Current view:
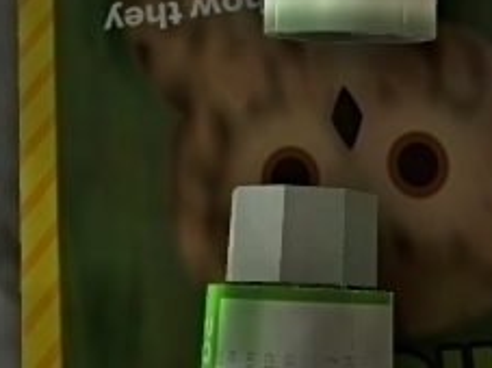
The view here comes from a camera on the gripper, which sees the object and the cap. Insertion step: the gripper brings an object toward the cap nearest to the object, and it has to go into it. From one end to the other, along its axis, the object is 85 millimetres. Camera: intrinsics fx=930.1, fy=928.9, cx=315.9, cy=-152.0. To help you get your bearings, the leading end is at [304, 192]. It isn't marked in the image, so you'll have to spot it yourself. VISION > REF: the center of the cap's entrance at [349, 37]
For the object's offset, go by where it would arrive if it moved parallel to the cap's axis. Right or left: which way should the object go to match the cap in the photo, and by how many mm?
Right, 7 mm
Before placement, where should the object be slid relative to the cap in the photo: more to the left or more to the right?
It should be slid more to the right.
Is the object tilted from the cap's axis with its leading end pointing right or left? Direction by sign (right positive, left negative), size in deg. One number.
1
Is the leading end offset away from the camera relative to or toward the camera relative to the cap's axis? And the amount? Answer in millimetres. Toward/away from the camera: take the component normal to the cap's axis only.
Unclear from this view: probably between 9 mm toward and 15 mm away. A closer look or another angle would help.
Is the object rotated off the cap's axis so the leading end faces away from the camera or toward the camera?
away
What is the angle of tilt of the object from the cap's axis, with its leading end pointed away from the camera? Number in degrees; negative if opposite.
11
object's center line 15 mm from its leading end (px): [299, 295]
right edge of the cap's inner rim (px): [425, 39]
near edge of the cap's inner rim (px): [351, 32]
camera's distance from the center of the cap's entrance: 15.9 cm
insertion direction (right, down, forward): [0.03, -0.97, 0.26]
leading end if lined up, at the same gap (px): [346, 194]
